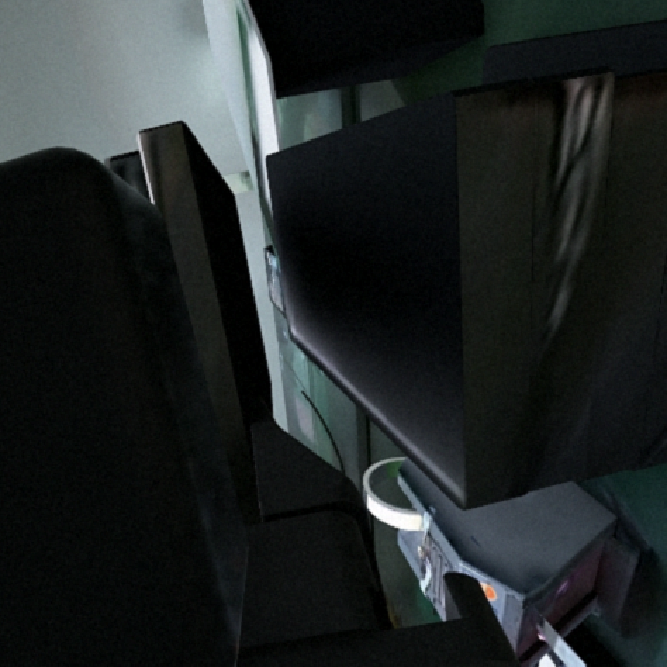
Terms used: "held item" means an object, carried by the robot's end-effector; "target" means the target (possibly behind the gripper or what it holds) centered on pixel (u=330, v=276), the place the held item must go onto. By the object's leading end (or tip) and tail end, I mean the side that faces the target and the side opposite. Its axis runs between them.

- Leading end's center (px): [249, 317]
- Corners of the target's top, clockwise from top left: [263, 155], [454, 86], [466, 519], [289, 339]
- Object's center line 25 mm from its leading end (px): [206, 326]
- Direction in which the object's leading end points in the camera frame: [0.97, -0.18, -0.13]

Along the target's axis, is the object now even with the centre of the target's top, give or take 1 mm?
No
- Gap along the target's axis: 55.9 mm
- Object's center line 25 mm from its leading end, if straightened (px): [205, 327]

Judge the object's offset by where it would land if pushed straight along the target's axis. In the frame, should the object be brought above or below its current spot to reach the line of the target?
Above

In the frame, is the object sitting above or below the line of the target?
Below

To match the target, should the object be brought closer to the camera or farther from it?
Farther

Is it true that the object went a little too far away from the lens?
No

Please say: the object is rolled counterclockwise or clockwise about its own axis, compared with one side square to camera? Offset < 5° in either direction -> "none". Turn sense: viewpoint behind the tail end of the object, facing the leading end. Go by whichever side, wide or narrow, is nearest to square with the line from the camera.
Clockwise

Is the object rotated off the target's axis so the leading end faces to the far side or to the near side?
Near side

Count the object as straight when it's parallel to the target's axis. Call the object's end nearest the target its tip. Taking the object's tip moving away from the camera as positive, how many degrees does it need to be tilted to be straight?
12°

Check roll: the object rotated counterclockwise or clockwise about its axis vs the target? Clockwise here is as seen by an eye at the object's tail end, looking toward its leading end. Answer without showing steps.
Counterclockwise
